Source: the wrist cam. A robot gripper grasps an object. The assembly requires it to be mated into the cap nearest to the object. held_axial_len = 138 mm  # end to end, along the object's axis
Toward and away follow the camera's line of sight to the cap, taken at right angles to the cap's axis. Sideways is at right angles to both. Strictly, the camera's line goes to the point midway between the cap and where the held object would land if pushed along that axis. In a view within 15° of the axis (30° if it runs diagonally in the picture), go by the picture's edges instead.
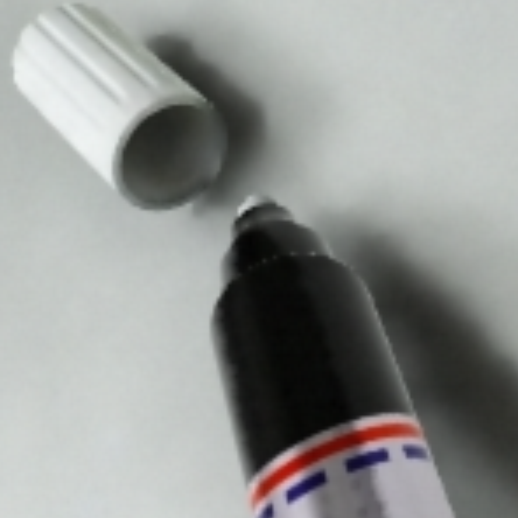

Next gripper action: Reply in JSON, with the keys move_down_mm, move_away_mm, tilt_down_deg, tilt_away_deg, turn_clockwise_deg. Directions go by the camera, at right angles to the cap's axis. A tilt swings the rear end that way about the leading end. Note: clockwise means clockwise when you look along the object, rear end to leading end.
{"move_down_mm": 2.3, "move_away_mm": -0.7, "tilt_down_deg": -16, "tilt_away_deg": 10, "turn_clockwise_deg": 0}
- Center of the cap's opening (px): (171, 155)
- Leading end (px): (254, 200)
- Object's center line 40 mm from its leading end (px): (331, 449)
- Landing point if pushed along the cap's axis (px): (190, 142)
